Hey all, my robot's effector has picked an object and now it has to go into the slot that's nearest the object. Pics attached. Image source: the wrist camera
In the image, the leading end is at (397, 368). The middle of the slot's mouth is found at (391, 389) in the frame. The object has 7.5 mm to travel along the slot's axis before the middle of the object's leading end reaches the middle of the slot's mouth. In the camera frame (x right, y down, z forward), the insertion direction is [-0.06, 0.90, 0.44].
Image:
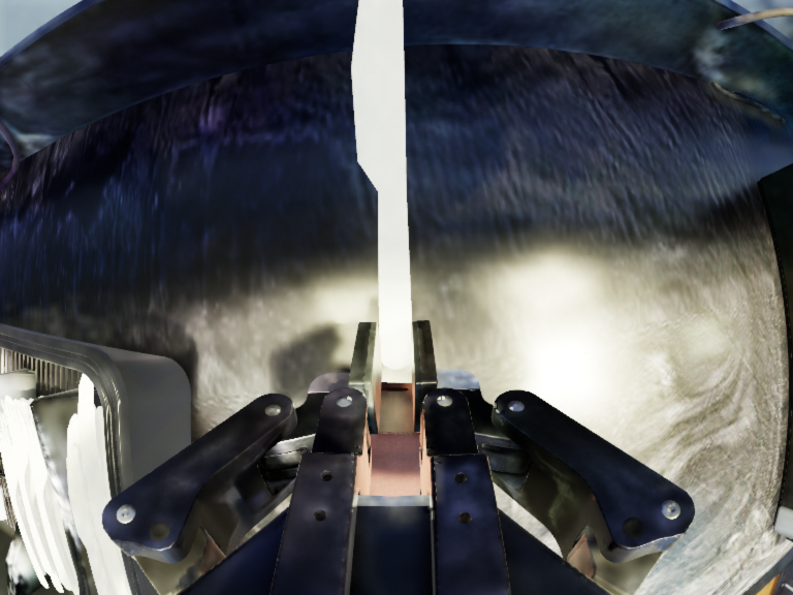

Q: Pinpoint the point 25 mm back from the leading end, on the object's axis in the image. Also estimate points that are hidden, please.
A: (394, 312)
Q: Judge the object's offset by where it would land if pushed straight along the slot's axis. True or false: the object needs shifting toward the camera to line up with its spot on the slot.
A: True
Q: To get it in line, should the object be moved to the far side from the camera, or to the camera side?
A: To the camera side, 4 mm.
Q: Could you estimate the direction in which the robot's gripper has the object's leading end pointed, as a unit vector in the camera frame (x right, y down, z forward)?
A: [0.05, 0.90, 0.43]
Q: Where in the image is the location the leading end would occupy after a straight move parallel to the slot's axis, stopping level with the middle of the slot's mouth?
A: (396, 383)
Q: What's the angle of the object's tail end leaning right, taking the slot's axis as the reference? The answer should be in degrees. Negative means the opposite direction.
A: -6
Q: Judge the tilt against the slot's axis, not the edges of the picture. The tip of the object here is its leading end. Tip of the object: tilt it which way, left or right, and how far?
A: 6° to the left
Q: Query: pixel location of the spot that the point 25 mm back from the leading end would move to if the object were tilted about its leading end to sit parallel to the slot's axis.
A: (401, 312)
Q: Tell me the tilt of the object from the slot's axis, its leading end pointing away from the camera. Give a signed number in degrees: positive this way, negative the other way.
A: 0
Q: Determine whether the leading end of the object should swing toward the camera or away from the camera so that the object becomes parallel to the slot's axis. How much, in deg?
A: 0 degrees
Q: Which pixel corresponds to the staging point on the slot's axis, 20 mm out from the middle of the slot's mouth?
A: (394, 347)
